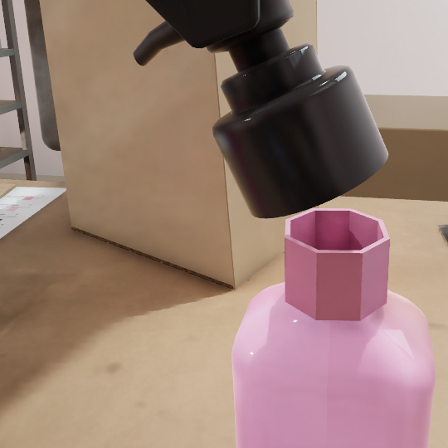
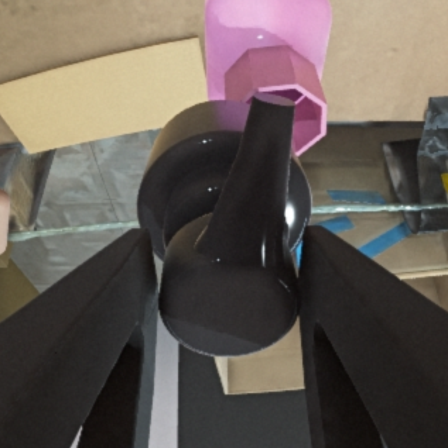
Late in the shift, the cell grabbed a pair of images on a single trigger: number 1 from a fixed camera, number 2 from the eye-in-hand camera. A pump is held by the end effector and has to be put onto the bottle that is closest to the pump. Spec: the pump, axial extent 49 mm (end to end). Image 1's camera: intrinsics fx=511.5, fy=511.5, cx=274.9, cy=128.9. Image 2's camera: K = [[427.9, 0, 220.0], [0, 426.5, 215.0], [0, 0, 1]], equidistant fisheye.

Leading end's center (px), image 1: [317, 179]
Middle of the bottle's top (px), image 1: [335, 228]
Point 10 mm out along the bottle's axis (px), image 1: [336, 194]
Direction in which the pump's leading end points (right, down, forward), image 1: [0.41, 0.90, 0.15]
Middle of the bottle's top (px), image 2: [277, 124]
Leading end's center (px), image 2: [222, 170]
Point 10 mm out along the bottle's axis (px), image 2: [281, 150]
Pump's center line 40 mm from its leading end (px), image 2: [228, 275]
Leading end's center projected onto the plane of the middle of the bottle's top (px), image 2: [220, 115]
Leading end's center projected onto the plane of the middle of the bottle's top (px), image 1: [316, 255]
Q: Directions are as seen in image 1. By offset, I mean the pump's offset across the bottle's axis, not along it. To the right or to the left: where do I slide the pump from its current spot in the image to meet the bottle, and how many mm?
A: To the right, 5 mm
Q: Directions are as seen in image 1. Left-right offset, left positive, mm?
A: 5 mm
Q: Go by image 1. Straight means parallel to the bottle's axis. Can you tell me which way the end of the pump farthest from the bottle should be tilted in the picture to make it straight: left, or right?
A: Right
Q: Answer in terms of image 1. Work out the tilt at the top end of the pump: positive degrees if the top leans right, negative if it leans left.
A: -24°
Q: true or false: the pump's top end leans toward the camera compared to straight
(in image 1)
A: false
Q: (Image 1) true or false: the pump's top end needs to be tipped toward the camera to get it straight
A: true
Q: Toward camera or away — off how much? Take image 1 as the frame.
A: 16 mm toward the camera.
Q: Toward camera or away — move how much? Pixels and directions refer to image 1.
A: 16 mm away from the camera.
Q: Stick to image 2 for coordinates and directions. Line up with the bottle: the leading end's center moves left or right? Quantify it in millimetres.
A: Right, 15 mm
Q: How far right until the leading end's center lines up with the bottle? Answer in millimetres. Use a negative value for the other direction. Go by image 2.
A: 15
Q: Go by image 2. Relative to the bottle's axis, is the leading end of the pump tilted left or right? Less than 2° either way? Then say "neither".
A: Left
